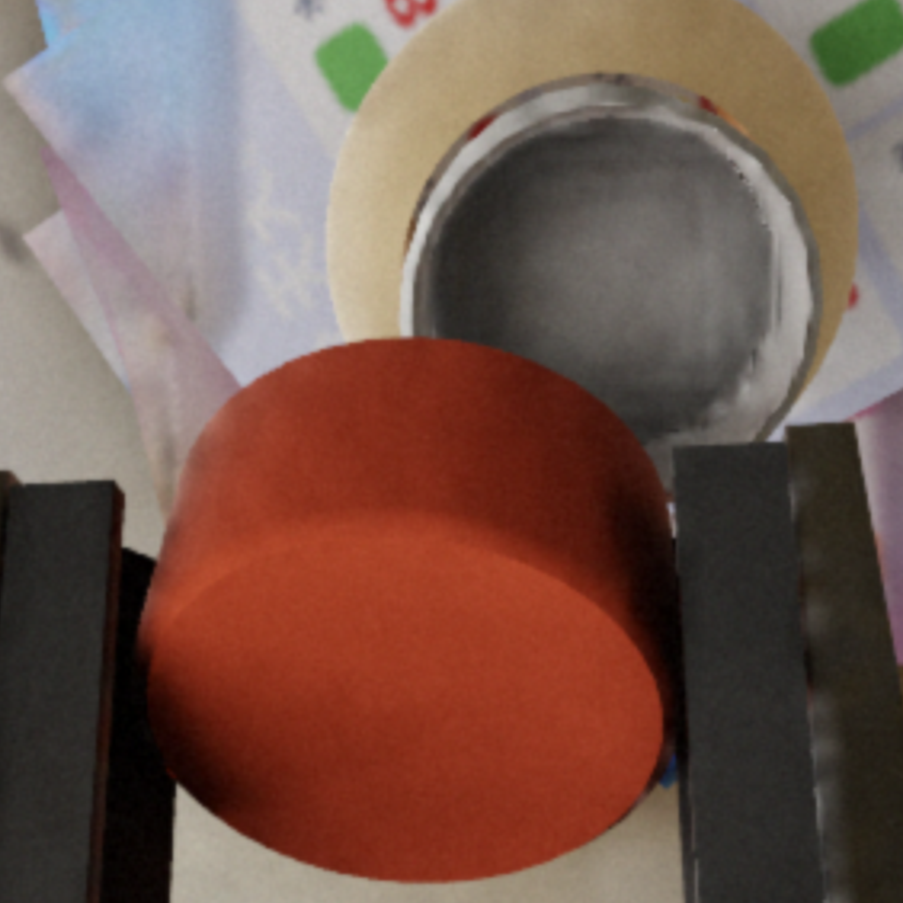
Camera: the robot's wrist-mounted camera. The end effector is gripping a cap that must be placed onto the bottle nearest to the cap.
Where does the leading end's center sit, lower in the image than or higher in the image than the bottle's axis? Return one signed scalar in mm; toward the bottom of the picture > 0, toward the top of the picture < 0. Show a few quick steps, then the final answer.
Leading end at (421, 544), bottle at (609, 313)
Gap along the axis ≈ 14.7 mm
Pushed straight on, it lands at (430, 494)
Its miss has a component of 183.6 px toward the bottom of the picture
Scale that way ≈ 11.27 px/mm
Offset = 183.6 / 11.27 = 16.3 mm
So: 16.3
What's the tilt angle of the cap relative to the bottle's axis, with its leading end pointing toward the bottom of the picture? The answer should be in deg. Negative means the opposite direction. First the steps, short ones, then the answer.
Leading end at (421, 544)
20 mm back along its center line: (402, 729)
If it were straight, that would be at (405, 632)
The difference has a component of 107.0 px toward the bottom of the picture
At about 13.11 px/mm, that's 107.0 / 13.11 = 8.2 mm
Its rear end leans asin(8.2 / 20) = 24° that way, so its leading end points toward the top of the picture
So: -24
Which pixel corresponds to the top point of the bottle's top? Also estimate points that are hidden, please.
(619, 89)
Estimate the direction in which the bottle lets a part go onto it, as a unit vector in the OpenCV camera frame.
[0.07, -0.35, 0.93]
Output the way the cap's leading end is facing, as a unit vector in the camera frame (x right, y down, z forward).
[0.08, -0.70, 0.71]
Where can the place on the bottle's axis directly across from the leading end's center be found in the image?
(620, 345)
